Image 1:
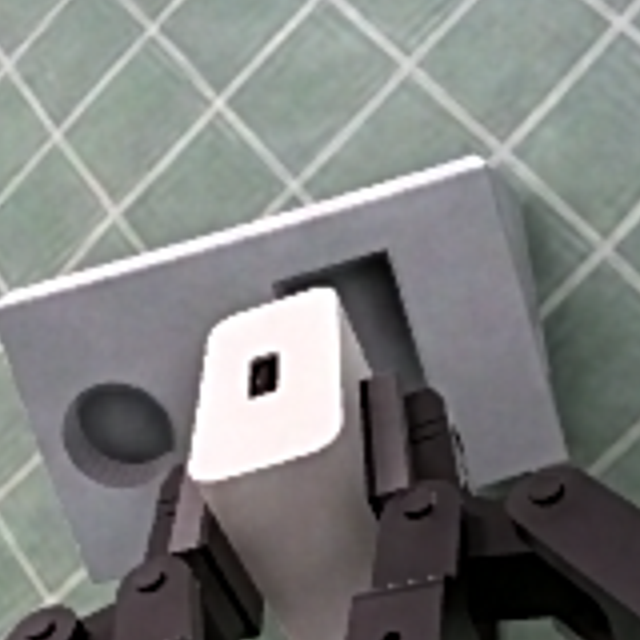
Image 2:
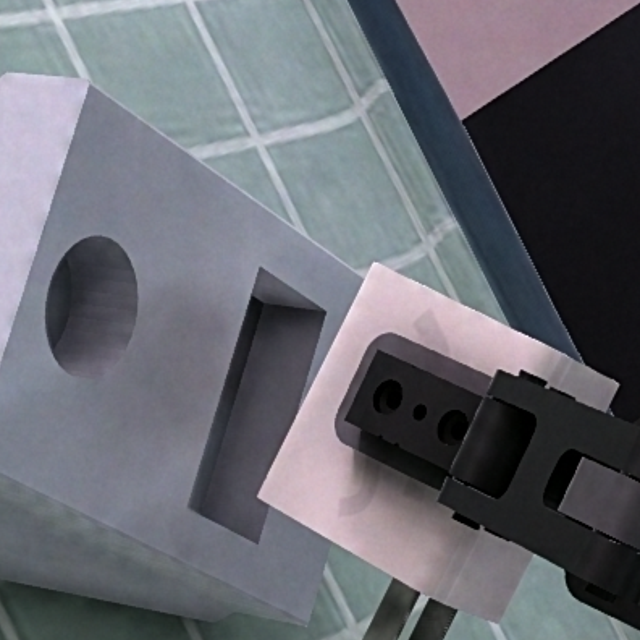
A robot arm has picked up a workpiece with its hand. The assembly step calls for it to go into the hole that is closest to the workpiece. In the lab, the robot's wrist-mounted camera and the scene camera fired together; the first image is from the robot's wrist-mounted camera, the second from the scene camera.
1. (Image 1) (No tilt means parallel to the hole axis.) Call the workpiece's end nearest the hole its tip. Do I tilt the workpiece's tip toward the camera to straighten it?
No.

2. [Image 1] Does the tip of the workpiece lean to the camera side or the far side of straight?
It leans to the camera side, by 16.6°.

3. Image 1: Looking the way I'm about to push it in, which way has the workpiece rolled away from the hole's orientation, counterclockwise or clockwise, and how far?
Counterclockwise, 4.2°.

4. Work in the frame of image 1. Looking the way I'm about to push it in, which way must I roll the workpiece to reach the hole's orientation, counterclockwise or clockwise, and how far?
Clockwise, 4.2°.

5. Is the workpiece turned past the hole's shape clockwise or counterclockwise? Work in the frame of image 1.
counterclockwise

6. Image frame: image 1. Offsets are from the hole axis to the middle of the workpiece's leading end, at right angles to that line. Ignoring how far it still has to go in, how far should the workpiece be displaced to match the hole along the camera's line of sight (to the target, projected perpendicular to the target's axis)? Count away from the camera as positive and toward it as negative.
+1.2 mm

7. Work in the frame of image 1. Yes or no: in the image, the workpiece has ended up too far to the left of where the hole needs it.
Yes

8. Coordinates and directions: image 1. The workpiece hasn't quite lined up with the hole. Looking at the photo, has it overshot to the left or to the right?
It has overshot to the left.

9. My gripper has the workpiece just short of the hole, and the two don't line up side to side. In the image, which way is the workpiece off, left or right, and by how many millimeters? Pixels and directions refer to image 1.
Left, 8.8 mm
